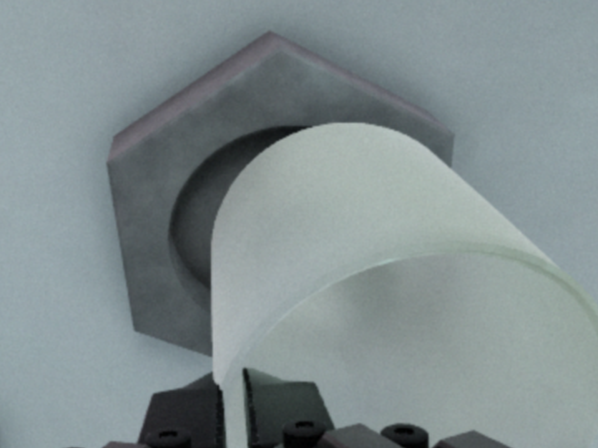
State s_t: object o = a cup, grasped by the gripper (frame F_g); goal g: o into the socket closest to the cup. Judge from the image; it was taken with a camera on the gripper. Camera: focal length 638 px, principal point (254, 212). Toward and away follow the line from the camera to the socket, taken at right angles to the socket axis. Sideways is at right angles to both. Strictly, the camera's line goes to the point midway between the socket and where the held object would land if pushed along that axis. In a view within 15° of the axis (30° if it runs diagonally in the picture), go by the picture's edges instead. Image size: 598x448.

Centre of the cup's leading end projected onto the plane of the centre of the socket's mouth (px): (323, 211)
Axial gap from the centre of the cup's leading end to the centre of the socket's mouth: 19 mm
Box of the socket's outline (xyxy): [168, 125, 401, 333]
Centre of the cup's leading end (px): (335, 238)
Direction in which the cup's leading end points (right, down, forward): [-0.10, -0.44, 0.89]
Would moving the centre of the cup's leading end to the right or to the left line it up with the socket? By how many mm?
15 mm left
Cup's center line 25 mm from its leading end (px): (355, 281)
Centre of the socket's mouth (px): (286, 238)
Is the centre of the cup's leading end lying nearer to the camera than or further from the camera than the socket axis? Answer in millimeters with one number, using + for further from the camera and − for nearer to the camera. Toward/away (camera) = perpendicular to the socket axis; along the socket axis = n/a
-5
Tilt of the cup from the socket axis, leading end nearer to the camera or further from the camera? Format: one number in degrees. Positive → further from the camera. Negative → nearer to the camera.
0
